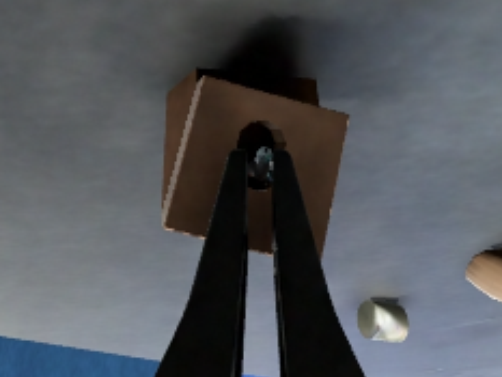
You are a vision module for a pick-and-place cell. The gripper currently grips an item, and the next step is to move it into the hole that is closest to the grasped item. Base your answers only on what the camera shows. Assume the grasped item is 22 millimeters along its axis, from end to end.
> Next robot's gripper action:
Tilt the item's tail end 7 deg to the right and 13 deg toward the bottom of the picture, pivoting on its leading end. Shift the item 2 mm to the right and 6 mm toward the top of the picture. Then guide it straight in.

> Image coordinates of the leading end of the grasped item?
(259, 175)

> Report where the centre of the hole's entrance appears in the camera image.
(261, 144)

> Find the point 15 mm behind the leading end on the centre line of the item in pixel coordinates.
(263, 162)

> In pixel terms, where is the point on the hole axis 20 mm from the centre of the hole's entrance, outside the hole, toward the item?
(279, 146)

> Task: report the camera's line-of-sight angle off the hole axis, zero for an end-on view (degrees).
10

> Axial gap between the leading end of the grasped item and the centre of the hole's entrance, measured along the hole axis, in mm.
Hard to tell from nearly end-on: about 0 to 13 mm. A look from the side would settle it.

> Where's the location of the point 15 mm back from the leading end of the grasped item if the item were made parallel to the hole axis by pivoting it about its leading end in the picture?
(273, 180)

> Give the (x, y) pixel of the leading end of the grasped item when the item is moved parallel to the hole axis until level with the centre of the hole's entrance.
(254, 173)
